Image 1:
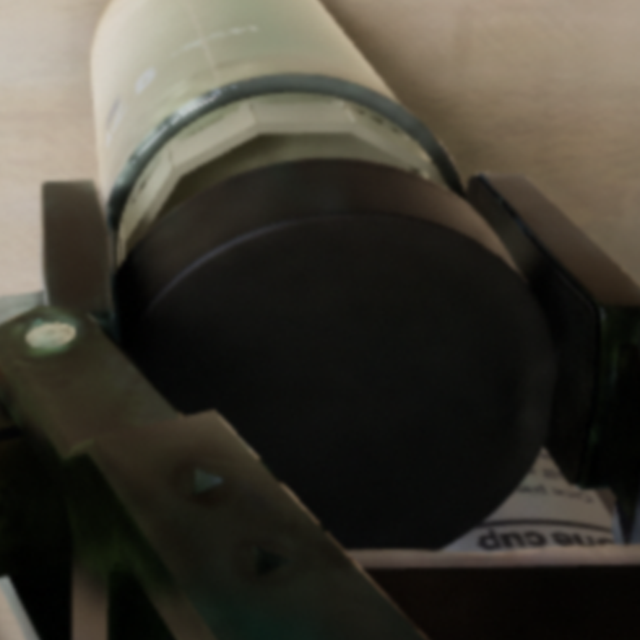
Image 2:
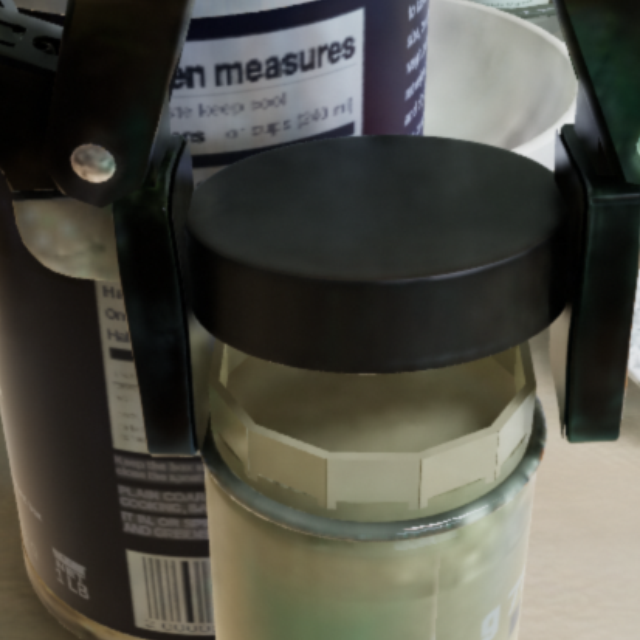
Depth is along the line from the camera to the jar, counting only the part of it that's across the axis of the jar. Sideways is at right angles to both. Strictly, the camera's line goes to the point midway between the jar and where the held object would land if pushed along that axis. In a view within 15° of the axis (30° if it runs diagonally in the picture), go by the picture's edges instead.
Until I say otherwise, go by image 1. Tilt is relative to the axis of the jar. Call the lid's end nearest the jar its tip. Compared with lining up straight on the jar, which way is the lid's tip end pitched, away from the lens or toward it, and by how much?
Toward the lens, 7.1°
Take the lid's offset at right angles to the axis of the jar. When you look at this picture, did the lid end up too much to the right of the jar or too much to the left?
left
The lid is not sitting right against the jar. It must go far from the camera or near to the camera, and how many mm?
Near to the camera, by 2.1 mm.
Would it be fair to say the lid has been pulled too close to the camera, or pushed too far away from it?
pushed
